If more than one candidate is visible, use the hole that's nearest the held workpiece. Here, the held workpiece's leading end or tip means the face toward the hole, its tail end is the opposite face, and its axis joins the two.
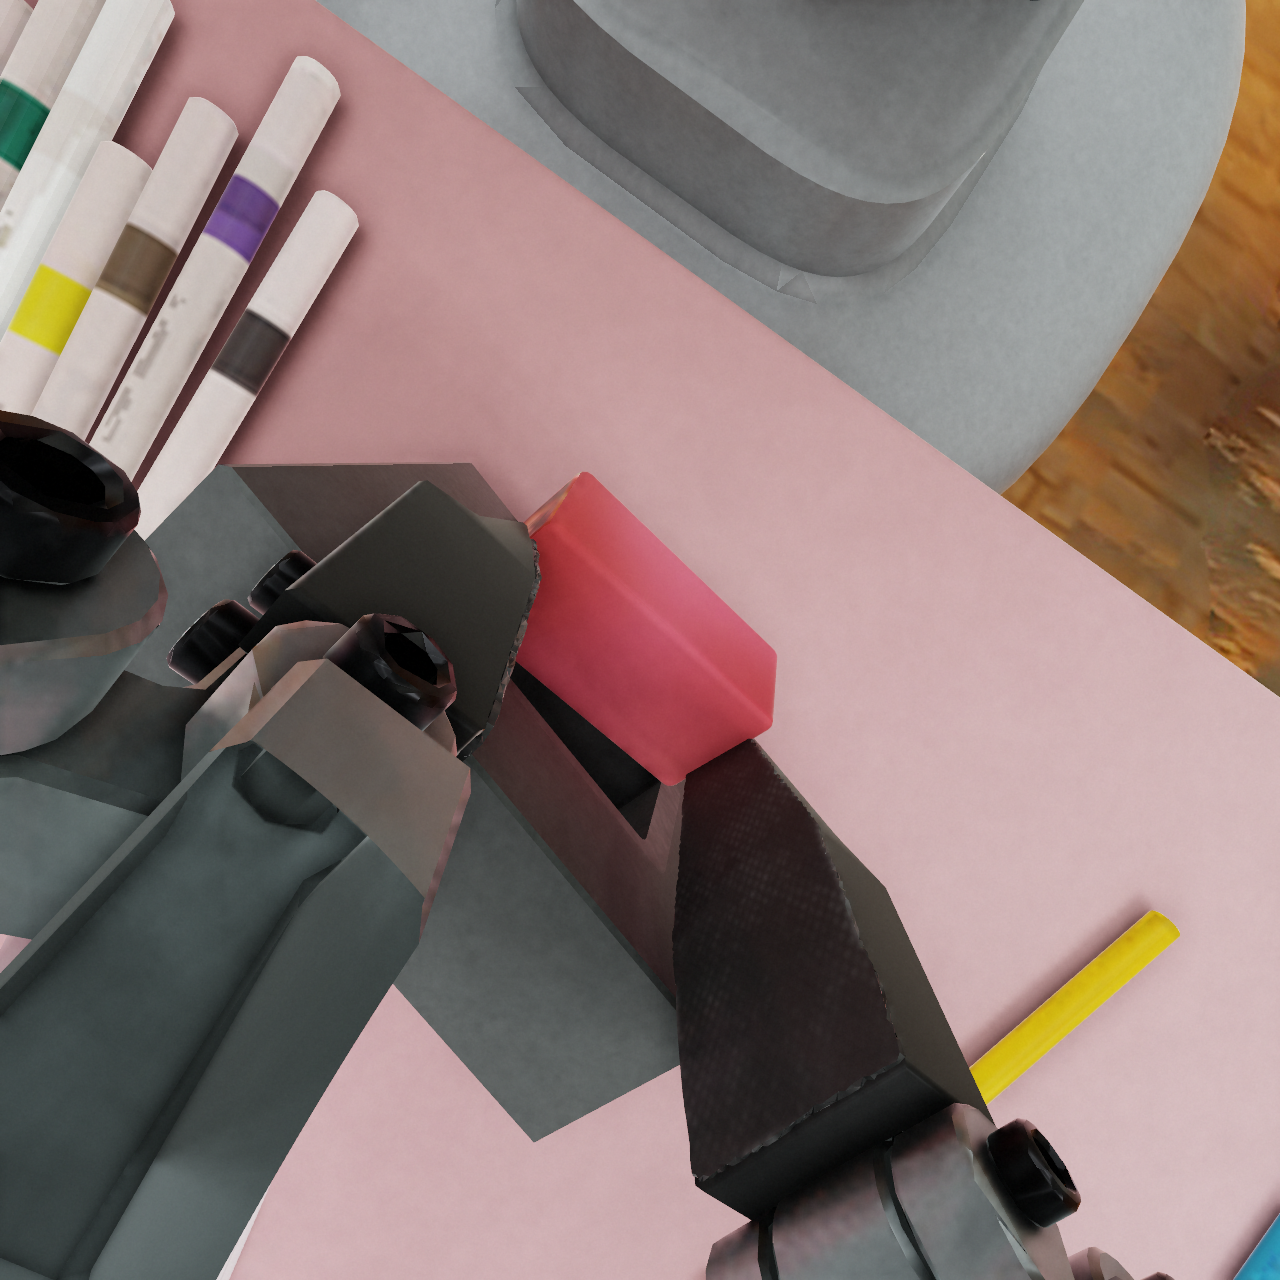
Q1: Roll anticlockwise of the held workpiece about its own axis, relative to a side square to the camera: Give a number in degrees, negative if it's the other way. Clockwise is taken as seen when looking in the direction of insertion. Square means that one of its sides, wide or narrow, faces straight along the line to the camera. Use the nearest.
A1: 19
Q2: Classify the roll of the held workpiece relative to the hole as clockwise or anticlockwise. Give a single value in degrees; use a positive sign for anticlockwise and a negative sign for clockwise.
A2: 15
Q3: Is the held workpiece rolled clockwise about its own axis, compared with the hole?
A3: No
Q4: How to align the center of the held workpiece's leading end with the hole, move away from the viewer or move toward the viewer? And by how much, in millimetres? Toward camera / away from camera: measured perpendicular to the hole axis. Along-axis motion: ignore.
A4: Away, 0.2 mm
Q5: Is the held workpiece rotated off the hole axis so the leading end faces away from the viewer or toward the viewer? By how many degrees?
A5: Away, 17°
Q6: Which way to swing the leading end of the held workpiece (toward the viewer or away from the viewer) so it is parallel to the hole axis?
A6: Toward
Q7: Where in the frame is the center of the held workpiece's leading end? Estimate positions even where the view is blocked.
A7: [580, 670]
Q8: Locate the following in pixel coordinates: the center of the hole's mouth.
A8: [559, 689]
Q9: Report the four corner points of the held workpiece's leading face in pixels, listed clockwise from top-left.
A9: [492, 550], [684, 718], [668, 791], [447, 610]
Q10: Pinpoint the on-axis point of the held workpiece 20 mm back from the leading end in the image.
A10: [678, 595]
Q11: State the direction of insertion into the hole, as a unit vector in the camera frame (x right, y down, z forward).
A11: [-0.77, 0.58, 0.26]
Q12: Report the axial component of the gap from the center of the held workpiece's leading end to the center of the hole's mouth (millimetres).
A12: 4.3 mm
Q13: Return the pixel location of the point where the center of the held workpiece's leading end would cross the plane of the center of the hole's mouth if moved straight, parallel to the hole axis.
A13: [557, 687]
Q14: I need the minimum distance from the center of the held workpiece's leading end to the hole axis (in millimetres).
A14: 0.5 mm
